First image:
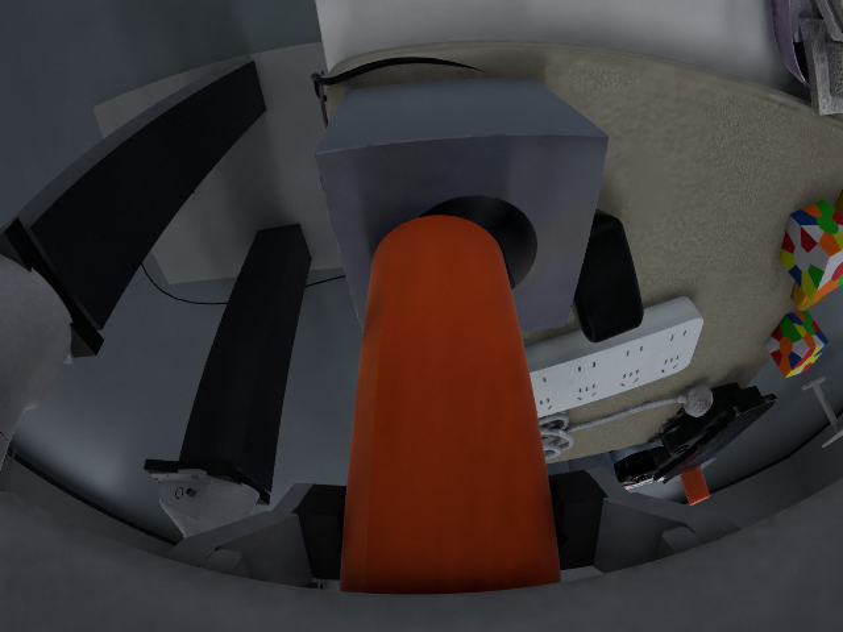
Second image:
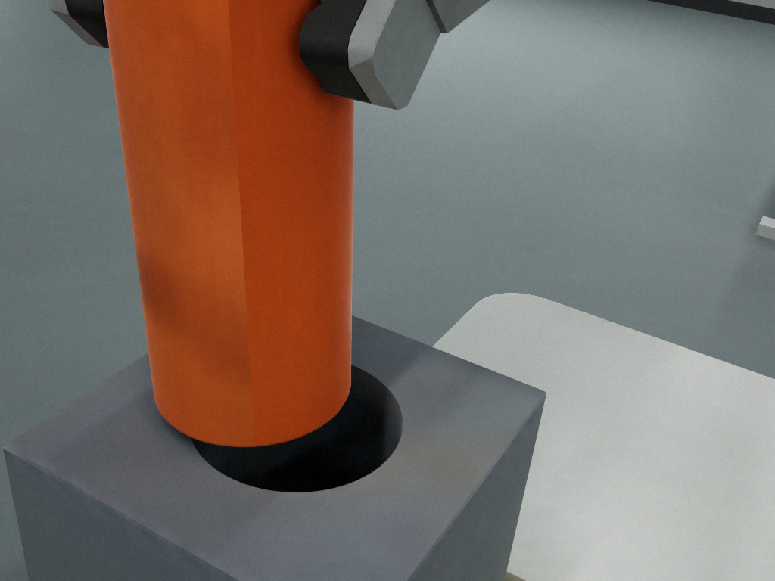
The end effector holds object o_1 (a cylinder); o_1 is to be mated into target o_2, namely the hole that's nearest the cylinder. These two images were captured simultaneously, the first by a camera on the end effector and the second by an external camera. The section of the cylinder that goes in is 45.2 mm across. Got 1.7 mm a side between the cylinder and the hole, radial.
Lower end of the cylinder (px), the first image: [438, 269]
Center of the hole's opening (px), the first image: [469, 256]
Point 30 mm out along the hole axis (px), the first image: [485, 318]
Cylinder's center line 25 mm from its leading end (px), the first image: [440, 323]
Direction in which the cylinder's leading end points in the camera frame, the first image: [0.00, -0.74, 0.68]
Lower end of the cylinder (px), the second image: [254, 385]
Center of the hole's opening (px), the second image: [297, 416]
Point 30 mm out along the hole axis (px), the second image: [302, 307]
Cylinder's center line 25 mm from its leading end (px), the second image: [248, 292]
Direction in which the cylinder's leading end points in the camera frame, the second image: [-0.03, 0.87, 0.49]
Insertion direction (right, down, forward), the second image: [-0.09, 0.86, 0.51]
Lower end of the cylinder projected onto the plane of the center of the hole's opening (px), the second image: [254, 400]
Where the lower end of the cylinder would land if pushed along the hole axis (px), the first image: [436, 261]

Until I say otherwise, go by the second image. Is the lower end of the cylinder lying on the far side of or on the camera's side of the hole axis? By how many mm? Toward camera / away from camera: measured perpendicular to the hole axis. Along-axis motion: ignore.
6.0 mm to the far side

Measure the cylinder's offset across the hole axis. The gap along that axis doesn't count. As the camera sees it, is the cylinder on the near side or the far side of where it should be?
the far side

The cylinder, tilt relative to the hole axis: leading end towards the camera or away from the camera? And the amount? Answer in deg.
2° towards

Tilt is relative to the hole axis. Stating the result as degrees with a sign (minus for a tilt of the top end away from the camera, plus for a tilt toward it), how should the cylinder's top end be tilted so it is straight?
+2°

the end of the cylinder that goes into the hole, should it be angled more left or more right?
left

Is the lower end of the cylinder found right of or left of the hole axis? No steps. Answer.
Left

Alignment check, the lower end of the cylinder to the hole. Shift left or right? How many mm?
10.1 mm right
